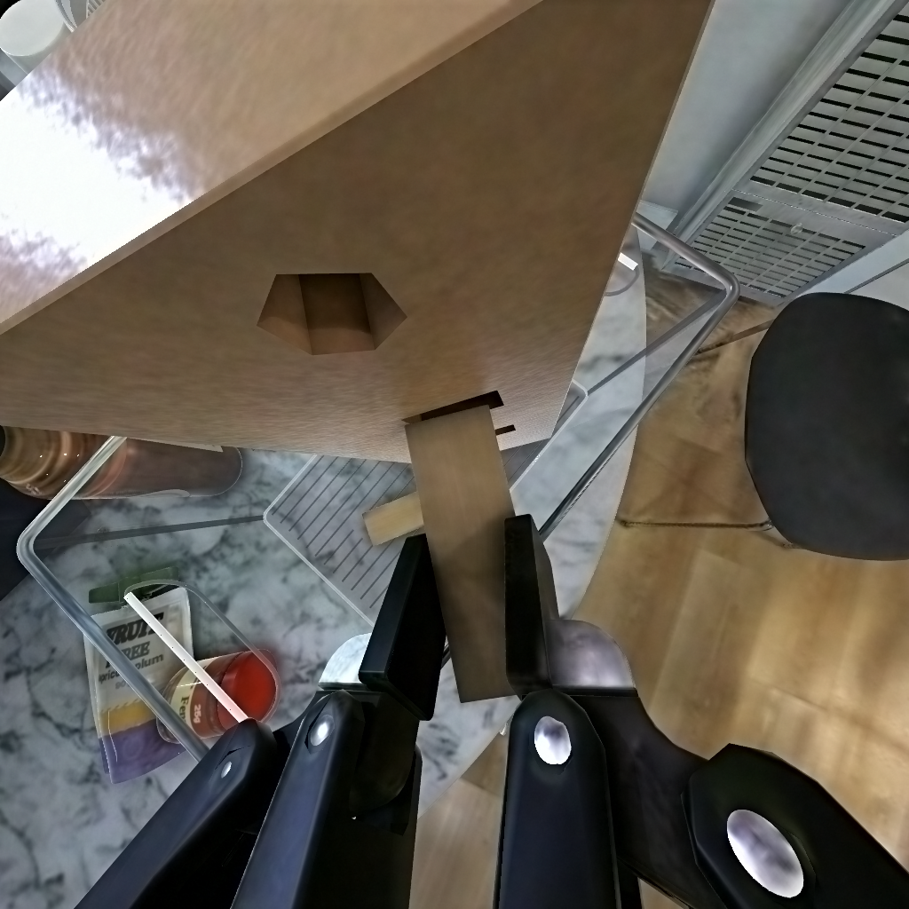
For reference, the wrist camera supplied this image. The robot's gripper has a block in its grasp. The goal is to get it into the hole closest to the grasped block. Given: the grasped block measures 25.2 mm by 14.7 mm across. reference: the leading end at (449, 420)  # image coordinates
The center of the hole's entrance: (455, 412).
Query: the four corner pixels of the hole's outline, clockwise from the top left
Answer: (400, 419), (497, 390), (504, 405), (423, 429)
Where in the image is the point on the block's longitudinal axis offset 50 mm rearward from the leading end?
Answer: (485, 584)
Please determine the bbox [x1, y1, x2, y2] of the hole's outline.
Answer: [400, 390, 504, 429]
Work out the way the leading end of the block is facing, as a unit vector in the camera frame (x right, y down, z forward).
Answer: [-0.22, -0.97, 0.13]
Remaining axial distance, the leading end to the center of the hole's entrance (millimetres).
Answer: 0.9 mm
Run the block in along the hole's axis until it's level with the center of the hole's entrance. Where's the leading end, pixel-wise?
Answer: (448, 417)
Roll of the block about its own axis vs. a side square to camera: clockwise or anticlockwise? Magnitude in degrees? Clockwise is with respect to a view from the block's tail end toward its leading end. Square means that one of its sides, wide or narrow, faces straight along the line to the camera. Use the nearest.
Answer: Anticlockwise, 5°
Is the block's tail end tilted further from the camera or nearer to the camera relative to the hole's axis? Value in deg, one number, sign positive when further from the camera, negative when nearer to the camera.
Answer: 0
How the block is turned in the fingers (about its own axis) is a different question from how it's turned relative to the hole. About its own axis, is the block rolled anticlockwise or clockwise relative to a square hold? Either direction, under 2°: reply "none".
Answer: Clockwise
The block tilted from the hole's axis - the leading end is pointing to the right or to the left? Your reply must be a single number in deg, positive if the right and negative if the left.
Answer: 0
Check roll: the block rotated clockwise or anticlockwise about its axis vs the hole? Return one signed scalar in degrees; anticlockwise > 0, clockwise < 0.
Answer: -8
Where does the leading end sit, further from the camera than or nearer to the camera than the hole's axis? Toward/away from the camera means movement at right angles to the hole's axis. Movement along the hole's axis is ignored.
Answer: Further
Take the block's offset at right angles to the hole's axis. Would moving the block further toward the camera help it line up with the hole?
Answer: Yes
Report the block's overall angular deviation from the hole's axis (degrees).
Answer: 0°
